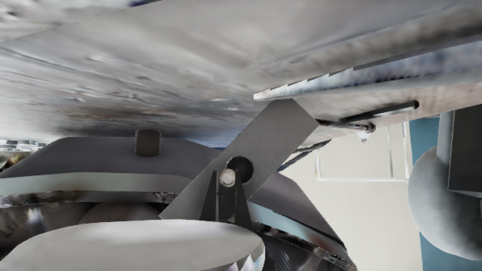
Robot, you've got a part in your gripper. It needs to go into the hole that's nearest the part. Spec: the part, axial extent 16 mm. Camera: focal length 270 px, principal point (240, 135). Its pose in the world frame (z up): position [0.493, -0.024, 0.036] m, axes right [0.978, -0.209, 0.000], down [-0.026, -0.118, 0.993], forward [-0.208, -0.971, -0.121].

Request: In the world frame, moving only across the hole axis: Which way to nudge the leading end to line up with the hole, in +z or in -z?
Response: -z
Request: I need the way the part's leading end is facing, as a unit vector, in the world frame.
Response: [-0.24, -0.97, 0.01]
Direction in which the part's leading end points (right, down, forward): [-0.03, 0.13, 0.99]
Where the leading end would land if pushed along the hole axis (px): (228, 177)
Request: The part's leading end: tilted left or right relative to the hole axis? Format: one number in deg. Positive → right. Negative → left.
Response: 0
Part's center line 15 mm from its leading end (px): (227, 178)
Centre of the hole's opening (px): (240, 170)
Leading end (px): (228, 177)
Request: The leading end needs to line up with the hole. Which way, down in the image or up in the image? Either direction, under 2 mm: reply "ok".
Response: Up
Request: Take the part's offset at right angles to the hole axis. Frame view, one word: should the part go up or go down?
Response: up
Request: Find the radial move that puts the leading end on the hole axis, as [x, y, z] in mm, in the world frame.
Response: [4.9, -1.2, -3.1]
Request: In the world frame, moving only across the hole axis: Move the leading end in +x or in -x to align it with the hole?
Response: +x
